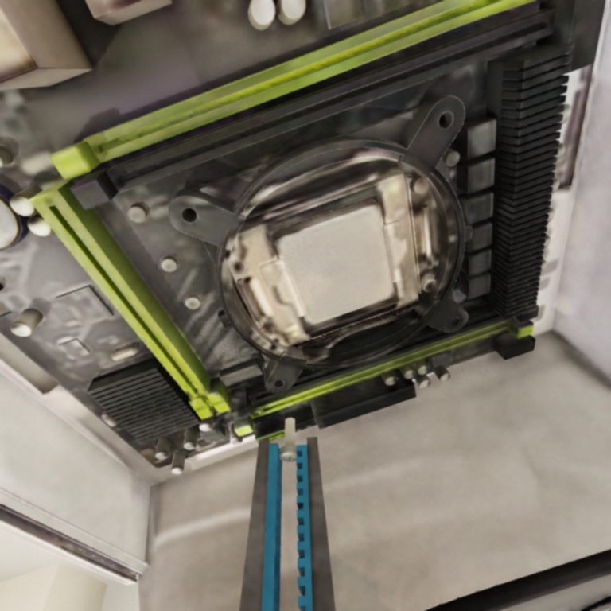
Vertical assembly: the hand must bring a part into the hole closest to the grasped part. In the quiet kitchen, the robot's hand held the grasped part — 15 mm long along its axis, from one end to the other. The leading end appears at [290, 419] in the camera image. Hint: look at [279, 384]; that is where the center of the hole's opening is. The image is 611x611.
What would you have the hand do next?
Swing the part's back end 9° right and 8° to the near side, pivoting on its leading end. Shift the part 2.2 mm left and 1.8 mm to the near side. Then slide it straight in.

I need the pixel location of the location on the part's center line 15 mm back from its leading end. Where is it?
[290, 458]

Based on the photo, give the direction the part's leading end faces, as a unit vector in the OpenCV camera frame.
[-0.03, -0.69, 0.73]

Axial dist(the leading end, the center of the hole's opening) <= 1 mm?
No

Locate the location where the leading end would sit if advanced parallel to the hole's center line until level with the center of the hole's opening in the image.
[284, 386]
